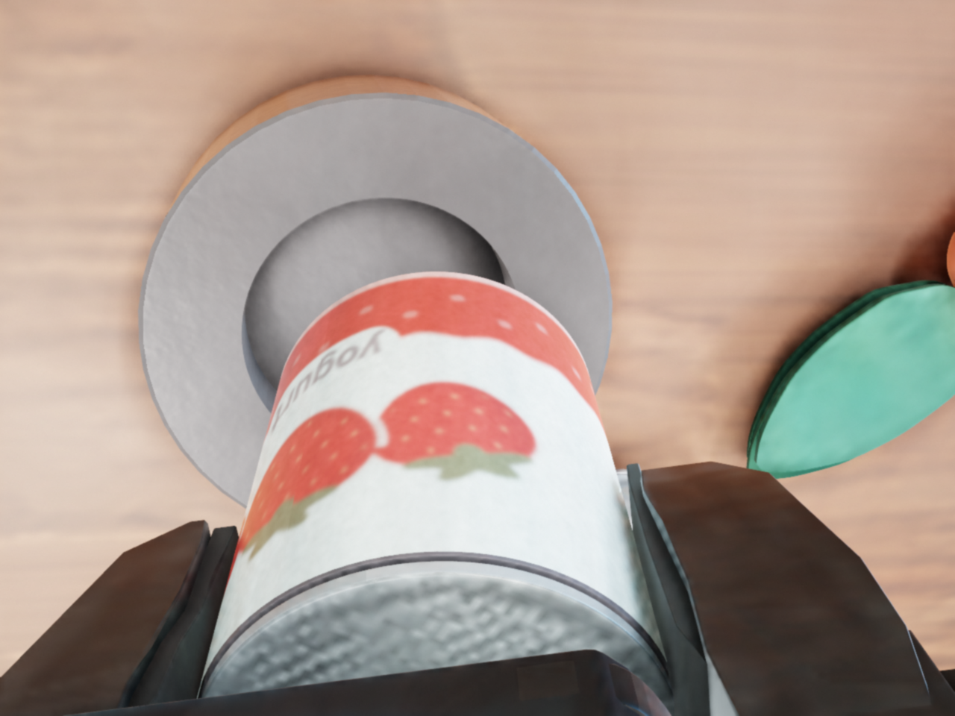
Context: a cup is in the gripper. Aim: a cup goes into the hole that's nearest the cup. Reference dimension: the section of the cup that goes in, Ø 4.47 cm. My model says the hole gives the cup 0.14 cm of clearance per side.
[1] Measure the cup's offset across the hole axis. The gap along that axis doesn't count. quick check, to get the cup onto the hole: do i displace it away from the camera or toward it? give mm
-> toward the camera, 2 mm
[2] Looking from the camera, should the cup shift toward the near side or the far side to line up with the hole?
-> Near side
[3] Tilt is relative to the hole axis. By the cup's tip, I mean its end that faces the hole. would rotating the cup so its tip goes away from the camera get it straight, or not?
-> yes
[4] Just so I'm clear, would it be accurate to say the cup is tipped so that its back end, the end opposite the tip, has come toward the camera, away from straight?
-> No
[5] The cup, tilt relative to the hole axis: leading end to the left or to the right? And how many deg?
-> Right, 9 deg
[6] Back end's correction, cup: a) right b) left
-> a
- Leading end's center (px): (436, 411)
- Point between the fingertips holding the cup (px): (440, 579)
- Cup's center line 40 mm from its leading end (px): (437, 605)
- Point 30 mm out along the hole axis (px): (401, 403)
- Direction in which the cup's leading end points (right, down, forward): [-0.04, -0.48, 0.88]
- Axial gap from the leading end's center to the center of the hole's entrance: 33 mm
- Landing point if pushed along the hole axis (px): (411, 336)
